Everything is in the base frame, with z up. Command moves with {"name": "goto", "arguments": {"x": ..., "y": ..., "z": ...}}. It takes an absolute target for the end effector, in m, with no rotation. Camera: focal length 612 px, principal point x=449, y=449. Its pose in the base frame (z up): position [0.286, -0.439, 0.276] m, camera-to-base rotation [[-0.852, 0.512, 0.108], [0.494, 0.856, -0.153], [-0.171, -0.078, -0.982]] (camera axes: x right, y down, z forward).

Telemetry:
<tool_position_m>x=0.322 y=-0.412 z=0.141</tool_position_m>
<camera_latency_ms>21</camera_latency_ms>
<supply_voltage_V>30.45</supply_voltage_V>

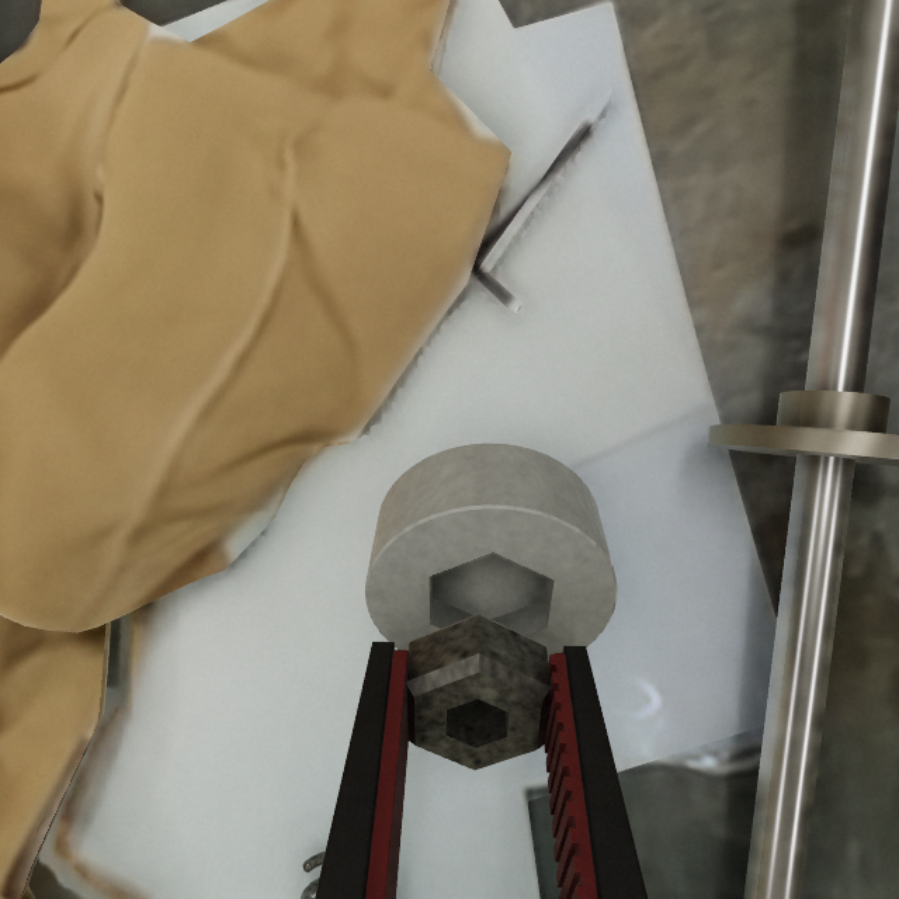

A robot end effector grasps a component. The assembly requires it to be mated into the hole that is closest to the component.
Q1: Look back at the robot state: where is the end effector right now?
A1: x=0.322 y=-0.412 z=0.141
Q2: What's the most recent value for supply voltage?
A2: 30.45 V
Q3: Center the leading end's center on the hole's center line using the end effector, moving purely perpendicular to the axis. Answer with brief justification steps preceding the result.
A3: Now at x=0.322 y=-0.412 z=0.141
Move by x=-0.003 y=0.002 z=-0.001
x: 0.322 - 0.003 = 0.319
y: -0.412 + 0.002 = -0.410
z: 0.141 - 0.001 = 0.140
Answer: {"name": "goto", "arguments": {"x": 0.319, "y": -0.410, "z": 0.140}}
